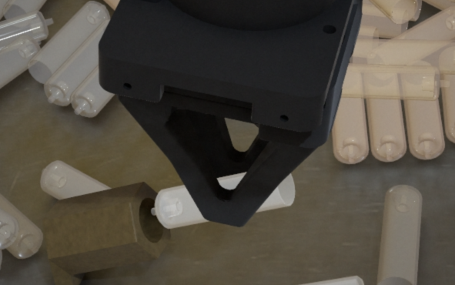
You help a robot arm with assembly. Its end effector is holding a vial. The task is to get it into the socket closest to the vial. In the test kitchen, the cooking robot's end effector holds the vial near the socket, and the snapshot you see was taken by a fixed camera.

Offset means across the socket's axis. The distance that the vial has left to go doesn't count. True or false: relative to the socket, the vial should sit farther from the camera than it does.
True
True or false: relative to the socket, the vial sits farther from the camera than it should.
False
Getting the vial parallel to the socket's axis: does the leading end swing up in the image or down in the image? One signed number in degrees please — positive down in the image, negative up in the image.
0.2
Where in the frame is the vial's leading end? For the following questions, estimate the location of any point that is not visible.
[153, 211]
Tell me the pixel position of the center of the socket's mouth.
[151, 220]
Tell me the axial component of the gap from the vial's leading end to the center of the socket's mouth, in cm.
0.5
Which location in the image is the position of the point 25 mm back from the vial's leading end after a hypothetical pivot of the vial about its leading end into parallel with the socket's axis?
[213, 199]
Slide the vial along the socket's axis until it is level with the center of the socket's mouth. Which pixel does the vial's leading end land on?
[141, 214]
